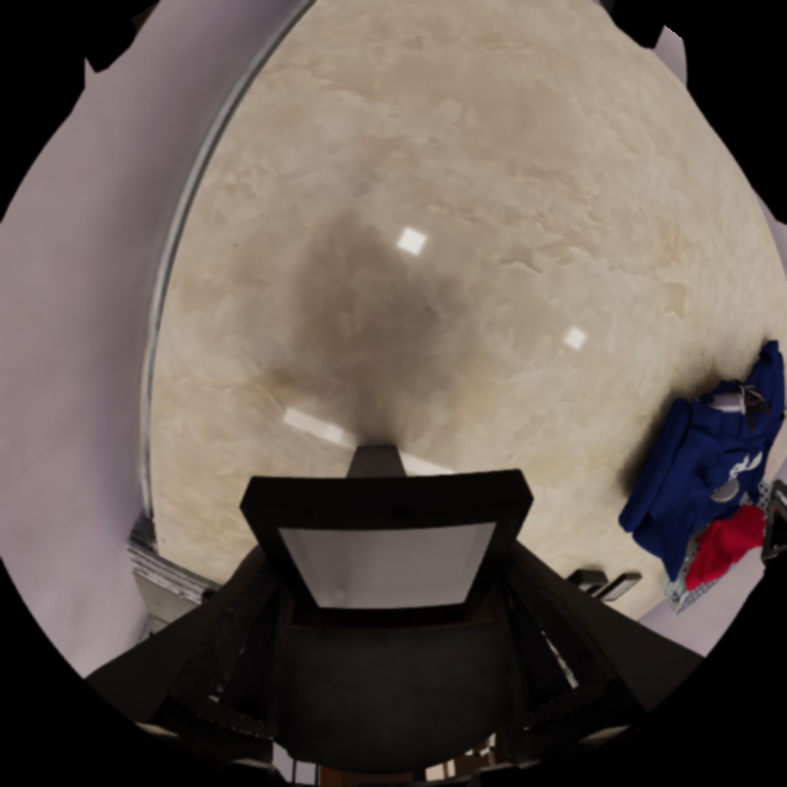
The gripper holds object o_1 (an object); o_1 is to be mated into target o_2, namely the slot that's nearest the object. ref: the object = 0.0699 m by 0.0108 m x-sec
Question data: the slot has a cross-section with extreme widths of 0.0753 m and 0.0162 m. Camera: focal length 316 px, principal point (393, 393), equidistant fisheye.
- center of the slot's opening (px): (375, 611)
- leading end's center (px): (391, 603)
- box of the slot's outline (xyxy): [281, 588, 471, 623]
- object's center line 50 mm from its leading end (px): (387, 538)
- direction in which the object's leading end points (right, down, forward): [0.01, 0.86, 0.51]
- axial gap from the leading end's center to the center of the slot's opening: 3.1 mm
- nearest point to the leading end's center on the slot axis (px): (374, 608)
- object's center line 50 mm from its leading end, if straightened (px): (386, 527)
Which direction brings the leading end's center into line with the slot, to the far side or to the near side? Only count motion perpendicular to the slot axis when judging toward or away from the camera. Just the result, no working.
near side
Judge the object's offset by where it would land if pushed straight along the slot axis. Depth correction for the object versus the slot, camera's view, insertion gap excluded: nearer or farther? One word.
nearer
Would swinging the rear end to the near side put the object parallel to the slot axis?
no
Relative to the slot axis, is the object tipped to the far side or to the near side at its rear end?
near side
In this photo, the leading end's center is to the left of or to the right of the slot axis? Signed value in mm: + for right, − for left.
6.7
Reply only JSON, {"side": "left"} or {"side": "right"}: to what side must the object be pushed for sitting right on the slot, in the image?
{"side": "left"}
